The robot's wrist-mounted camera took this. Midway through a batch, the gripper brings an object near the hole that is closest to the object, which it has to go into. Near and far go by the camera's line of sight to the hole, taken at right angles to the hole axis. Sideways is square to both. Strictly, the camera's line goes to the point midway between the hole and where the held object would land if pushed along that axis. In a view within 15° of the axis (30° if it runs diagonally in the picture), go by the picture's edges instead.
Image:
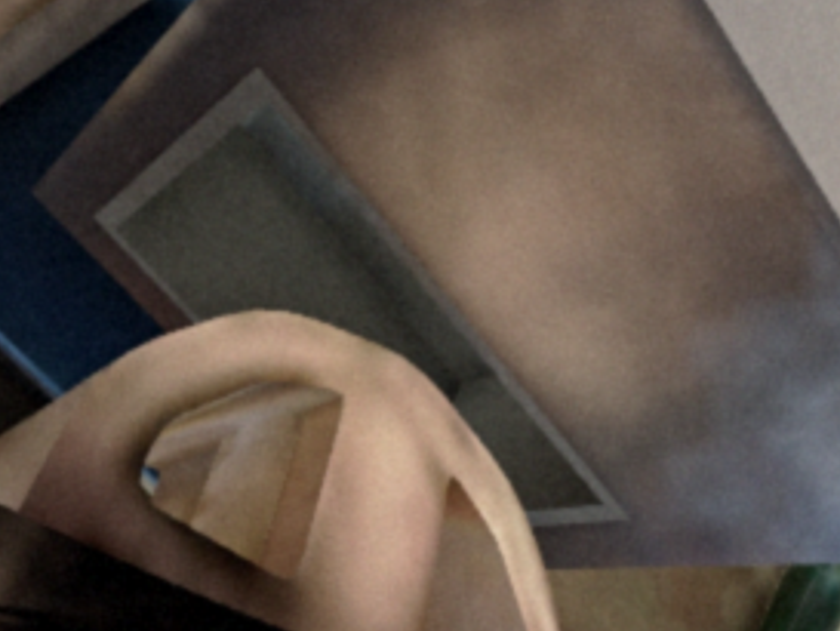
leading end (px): (310, 409)
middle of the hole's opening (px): (344, 358)
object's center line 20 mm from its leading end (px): (260, 573)
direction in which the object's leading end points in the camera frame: [0.24, -0.73, 0.64]
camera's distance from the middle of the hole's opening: 9.6 cm
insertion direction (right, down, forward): [0.46, -0.62, 0.64]
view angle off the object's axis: 59°
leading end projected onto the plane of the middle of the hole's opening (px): (345, 355)
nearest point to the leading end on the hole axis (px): (310, 411)
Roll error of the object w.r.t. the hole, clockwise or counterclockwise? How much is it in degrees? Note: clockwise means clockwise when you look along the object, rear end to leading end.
0°
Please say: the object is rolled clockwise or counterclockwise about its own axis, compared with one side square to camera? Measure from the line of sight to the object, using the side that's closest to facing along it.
clockwise
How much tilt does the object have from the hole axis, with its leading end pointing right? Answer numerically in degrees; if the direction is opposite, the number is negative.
-14
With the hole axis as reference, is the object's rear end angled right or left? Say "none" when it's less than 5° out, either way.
right
